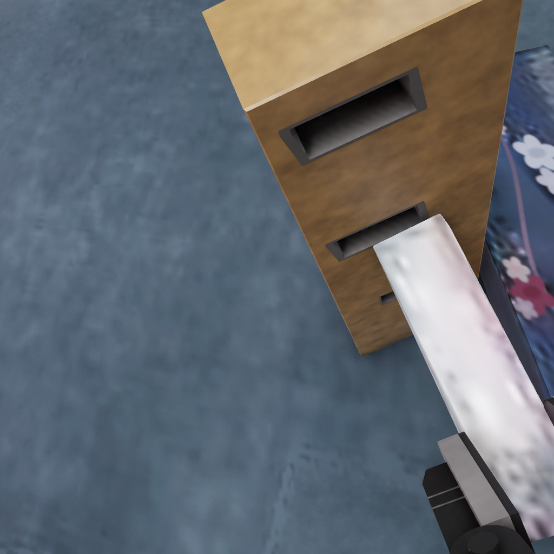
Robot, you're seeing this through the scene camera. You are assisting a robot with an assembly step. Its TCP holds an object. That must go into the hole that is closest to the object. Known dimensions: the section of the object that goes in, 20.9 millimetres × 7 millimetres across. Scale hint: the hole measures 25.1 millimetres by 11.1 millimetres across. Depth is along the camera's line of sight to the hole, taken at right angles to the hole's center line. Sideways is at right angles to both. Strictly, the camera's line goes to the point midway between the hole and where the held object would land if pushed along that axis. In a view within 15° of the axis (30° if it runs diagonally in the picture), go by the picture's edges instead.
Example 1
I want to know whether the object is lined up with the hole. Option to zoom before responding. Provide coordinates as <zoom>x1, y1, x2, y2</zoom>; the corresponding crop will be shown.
<zoom>214, 150, 554, 490</zoom>
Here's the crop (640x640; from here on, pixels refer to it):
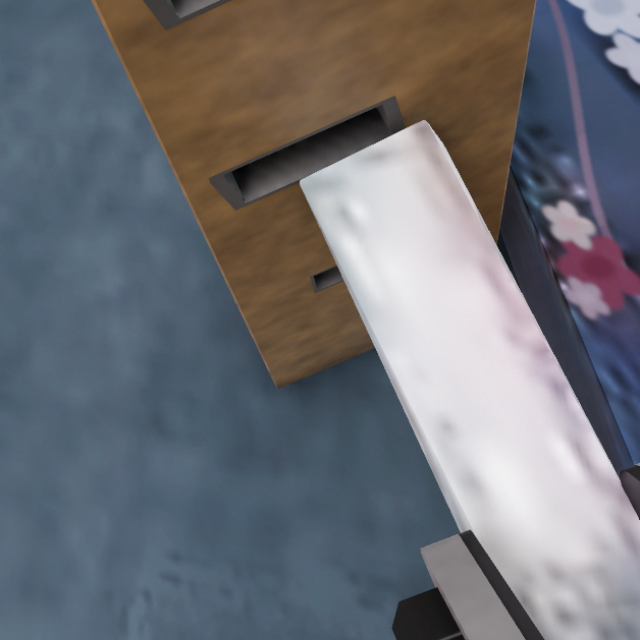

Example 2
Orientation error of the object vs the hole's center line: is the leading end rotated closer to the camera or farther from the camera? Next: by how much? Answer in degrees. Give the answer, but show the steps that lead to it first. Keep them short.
If it were straight, the object would be seen about 65° from end-on
It's seen about 73° from end-on
Its back end leans 73 - 65 = 8° farther from the camera, so its leading end points closer to the camera
Answer: 8° closer

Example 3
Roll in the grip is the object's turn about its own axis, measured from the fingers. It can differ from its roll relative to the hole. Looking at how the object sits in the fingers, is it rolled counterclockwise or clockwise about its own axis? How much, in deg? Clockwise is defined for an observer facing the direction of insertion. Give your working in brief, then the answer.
Across its leading end, its midline runs from (302,184) to (430,124)
Square in the fingers, that would run from (301,182) to (430,127)
So it's rolled about 7° counterclockwise
Answer: 7° counterclockwise

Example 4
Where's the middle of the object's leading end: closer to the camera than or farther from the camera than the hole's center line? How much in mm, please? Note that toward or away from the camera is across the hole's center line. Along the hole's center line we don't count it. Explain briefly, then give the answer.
Leading end at (365,155), hole at (310,156)
Gap along the axis ≈ 1.2 mm
Pushed straight in, it lands at (361,148)
Its miss has a component of 16.6 px farther from the camera
Scale that way ≈ 3.05 px/mm
Offset = 16.6 / 3.05 = 5.4 mm
Answer: 5.4 mm farther

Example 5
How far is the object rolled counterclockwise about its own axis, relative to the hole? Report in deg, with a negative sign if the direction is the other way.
7

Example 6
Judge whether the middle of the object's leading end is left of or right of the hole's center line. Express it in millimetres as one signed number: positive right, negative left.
6.9

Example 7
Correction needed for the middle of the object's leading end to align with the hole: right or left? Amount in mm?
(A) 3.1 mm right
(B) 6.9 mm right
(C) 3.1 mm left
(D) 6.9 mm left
D

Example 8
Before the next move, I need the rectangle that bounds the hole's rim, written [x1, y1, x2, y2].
[224, 105, 393, 202]

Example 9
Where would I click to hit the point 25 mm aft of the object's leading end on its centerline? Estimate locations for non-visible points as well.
(441,310)

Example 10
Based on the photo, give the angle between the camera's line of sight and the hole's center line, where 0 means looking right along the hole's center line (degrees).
63

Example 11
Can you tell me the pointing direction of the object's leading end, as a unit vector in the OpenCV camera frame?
[-0.35, -0.89, 0.31]

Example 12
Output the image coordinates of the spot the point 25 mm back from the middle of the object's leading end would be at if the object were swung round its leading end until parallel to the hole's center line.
(444,302)
